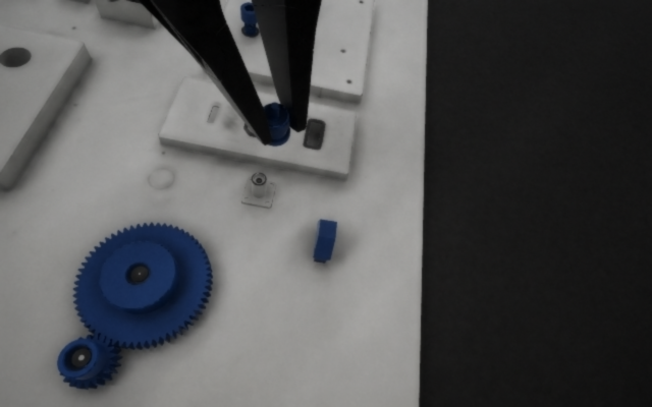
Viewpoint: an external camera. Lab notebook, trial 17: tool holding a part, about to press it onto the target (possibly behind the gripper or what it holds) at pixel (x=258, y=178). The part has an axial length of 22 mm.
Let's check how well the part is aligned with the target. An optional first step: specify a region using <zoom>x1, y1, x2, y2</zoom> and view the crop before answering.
<zoom>180, 80, 330, 230</zoom>
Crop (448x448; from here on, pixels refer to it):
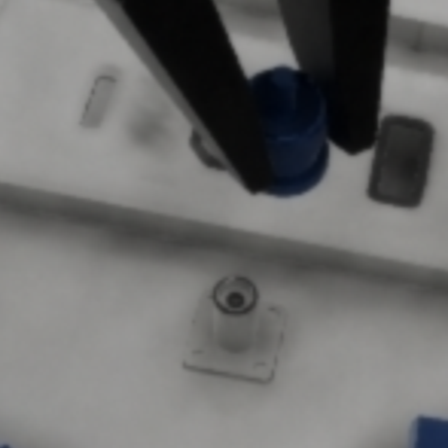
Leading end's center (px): [282, 159]
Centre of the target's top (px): [235, 294]
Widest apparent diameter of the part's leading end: 92 px
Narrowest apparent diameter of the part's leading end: 78 px
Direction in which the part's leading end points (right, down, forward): [-0.12, 0.36, 0.92]
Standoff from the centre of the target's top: 40.5 mm
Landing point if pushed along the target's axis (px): [277, 292]

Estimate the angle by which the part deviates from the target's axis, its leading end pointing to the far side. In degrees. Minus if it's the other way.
6

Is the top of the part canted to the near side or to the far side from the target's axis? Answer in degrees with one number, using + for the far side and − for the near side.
-6
